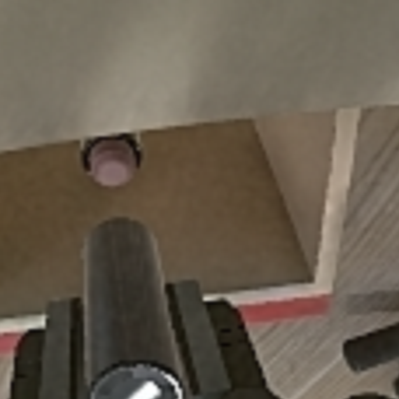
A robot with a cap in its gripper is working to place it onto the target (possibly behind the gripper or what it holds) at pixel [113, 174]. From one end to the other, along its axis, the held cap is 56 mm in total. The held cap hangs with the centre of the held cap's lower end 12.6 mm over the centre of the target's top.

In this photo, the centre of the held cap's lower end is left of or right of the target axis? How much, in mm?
0 mm

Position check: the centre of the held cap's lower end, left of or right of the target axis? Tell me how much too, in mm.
0 mm

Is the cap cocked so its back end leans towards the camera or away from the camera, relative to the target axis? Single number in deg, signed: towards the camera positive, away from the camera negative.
14

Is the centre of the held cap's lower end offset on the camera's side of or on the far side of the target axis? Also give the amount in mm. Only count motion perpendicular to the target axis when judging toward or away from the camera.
15 mm to the far side
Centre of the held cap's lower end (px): (120, 250)
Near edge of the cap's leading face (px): (117, 217)
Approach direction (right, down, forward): [-0.07, -0.72, 0.69]
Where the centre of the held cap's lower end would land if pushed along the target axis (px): (117, 218)
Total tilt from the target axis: 14°
